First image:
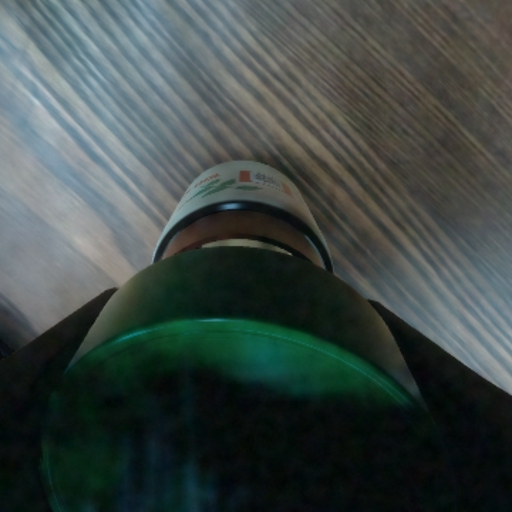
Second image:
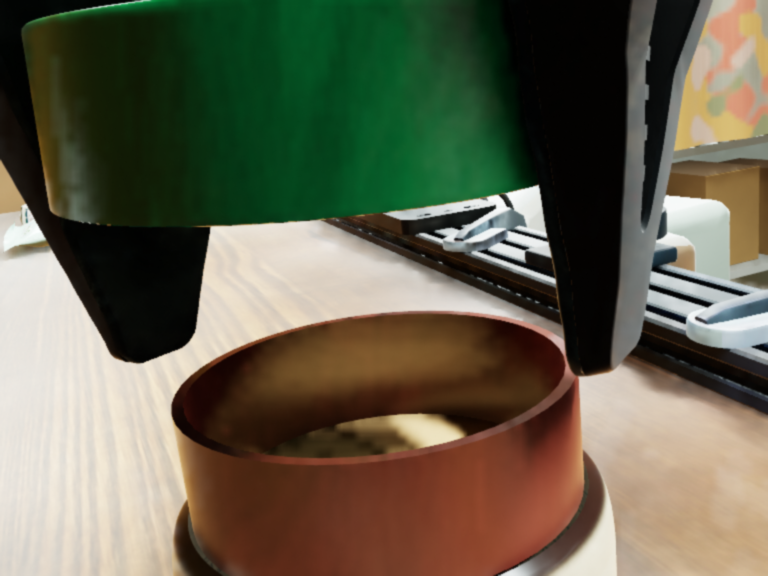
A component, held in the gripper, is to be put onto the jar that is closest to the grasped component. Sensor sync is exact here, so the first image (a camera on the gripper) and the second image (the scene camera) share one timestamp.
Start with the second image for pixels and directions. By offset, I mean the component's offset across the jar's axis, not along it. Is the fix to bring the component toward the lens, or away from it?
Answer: Away from the lens, 6 mm.

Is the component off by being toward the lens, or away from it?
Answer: Toward the lens, 6 mm.

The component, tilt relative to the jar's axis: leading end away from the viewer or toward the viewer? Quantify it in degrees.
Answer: 0 deg

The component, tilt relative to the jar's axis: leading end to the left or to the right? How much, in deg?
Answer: 2 deg left

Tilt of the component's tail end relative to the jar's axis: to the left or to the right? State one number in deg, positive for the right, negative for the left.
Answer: 2
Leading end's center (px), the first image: (238, 388)
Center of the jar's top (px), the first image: (239, 323)
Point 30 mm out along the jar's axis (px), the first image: (237, 415)
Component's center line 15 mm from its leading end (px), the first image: (234, 461)
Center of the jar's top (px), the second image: (373, 369)
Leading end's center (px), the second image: (323, 174)
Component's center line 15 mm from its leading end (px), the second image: (311, 56)
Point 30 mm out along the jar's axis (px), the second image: (349, 167)
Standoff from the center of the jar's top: 30 mm
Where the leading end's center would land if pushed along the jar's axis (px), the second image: (350, 388)
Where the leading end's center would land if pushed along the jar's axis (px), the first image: (240, 302)

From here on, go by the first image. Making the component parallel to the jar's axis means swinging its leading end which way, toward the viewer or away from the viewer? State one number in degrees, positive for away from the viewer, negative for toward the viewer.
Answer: 1

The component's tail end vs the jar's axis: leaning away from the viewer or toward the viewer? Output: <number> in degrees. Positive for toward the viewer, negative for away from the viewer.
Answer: -1
